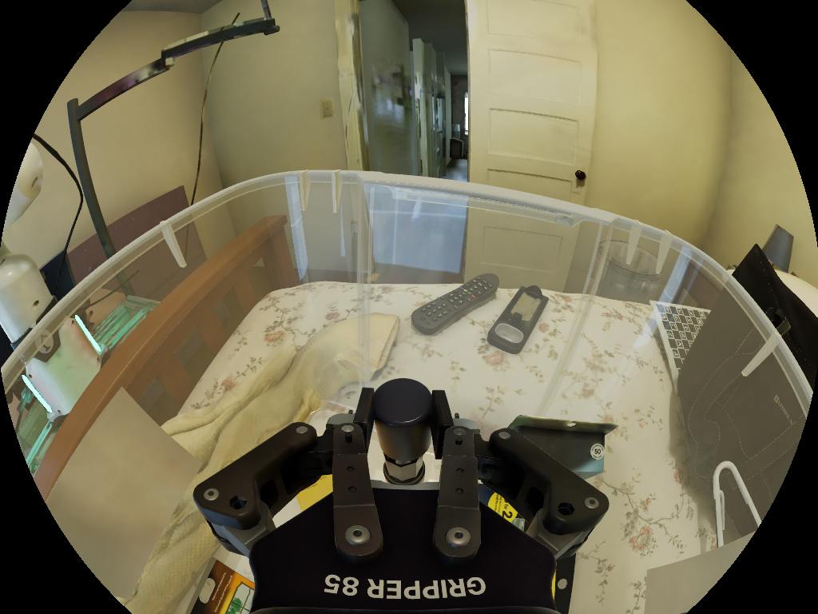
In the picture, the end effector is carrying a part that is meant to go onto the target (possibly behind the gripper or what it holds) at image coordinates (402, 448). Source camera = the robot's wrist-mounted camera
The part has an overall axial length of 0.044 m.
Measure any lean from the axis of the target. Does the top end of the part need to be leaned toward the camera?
Yes

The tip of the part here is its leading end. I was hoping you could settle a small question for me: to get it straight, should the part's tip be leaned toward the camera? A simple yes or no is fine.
No

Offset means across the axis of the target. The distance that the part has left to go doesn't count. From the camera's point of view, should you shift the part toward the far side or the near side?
The near side

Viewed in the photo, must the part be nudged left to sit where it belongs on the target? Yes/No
Yes

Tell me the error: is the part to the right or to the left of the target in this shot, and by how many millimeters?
To the right, 2.3 millimeters
